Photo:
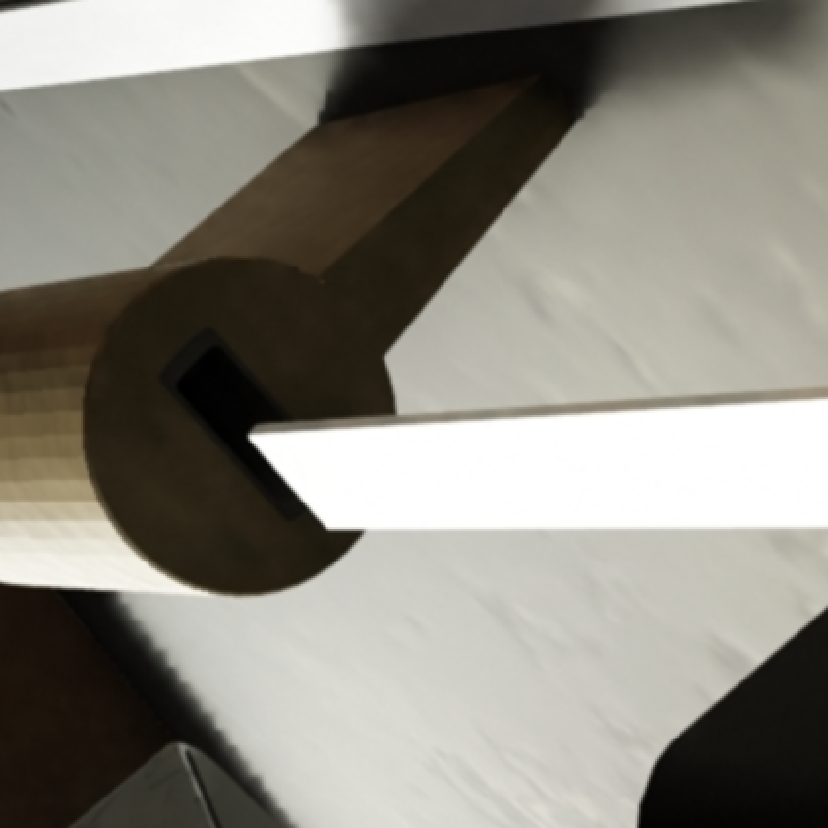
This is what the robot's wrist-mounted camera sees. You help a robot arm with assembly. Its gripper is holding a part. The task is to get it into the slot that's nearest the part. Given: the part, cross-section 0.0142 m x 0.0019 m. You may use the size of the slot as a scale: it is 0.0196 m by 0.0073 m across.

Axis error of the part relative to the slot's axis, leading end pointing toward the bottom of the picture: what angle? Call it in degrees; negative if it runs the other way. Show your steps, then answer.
Leading end at (294, 477)
50 mm back along its center line: (572, 467)
If it were straight, that would be at (565, 472)
The difference has a component of 4.3 px toward the top of the picture
At about 10.86 px/mm, that's 4.3 / 10.86 = 0.4 mm
Its back end leans asin(0.4 / 50) = 0° that way
Answer: 0

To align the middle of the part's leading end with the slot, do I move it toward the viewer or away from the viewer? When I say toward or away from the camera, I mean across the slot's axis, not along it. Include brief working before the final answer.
Leading end at (294, 477), slot at (250, 425)
Gap along the axis ≈ 21.0 mm
Pushed straight in, it lands at (202, 478)
Its miss has a component of 49.0 px toward the viewer
Scale that way ≈ 8.12 px/mm
Offset = 49.0 / 8.12 = 6.0 mm
Answer: away

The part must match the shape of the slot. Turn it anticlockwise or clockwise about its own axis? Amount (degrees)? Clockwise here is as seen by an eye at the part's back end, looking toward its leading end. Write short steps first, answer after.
Across its leading end, its midline runs from (252, 428) to (335, 524)
Matched to the slot, that would run from (252, 429) to (336, 523)
So it's rolled about 1° clockwise
Answer: 1° anticlockwise

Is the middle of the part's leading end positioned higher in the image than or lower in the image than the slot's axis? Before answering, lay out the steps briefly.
Leading end at (294, 477), slot at (250, 425)
Gap along the axis ≈ 21.0 mm
Pushed straight in, it lands at (202, 478)
Its miss has a component of 51.3 px toward the bottom of the picture
Scale that way ≈ 8.74 px/mm
Offset = 51.3 / 8.74 = 5.9 mm
Answer: lower

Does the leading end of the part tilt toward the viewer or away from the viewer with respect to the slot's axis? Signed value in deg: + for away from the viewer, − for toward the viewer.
-1

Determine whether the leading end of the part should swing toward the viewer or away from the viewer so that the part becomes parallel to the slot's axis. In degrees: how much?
1° away
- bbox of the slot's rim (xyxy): [172, 341, 324, 508]
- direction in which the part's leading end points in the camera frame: [-0.70, 0.03, 0.71]
